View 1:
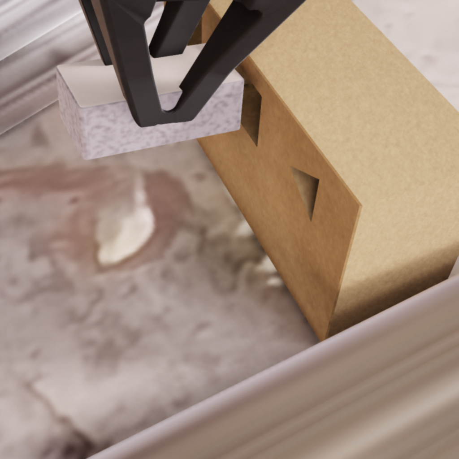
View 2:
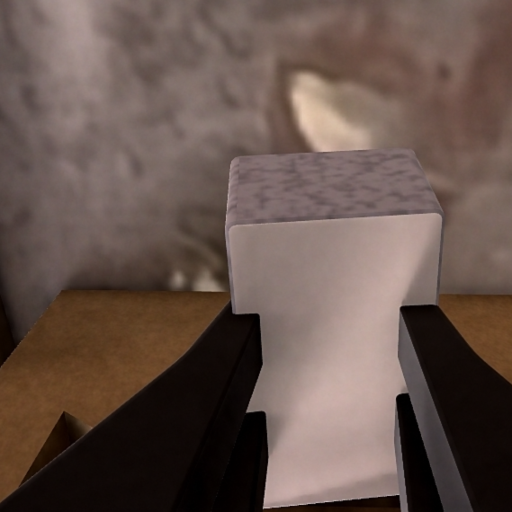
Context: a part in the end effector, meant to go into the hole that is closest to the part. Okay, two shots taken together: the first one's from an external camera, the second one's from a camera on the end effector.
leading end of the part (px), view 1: (225, 85)
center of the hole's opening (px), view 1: (239, 93)
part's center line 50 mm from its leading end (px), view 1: (91, 108)
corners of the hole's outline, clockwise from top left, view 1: (221, 40), (261, 96), (257, 147), (219, 91)
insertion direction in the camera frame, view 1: [0.91, -0.30, 0.29]
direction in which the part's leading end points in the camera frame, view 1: [0.90, -0.23, 0.36]
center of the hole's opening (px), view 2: (331, 453)
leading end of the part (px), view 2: (332, 453)
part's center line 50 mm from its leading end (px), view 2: (330, 226)
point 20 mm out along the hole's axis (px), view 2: (330, 370)
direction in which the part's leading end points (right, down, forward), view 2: [0.00, 0.90, 0.44]
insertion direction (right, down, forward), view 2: [0.01, 0.94, 0.35]
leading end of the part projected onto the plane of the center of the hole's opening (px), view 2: (333, 475)
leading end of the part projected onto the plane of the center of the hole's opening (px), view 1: (239, 81)
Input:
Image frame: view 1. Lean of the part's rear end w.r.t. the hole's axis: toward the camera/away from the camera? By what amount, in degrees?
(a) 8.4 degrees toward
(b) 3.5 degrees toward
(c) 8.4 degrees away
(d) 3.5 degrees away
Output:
b
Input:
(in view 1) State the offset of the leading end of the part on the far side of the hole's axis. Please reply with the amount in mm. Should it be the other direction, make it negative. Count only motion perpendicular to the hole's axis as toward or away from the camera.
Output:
-3
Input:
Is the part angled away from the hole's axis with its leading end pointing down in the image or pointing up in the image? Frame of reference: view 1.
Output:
down
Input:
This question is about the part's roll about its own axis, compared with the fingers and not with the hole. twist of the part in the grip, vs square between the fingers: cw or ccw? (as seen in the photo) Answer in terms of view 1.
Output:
ccw
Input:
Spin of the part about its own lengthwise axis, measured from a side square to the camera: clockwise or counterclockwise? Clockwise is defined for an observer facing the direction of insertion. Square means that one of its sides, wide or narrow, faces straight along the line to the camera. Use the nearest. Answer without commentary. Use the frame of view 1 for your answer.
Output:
clockwise
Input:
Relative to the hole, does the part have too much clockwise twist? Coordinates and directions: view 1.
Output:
No.
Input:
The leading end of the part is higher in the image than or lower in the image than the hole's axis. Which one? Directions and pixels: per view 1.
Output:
higher
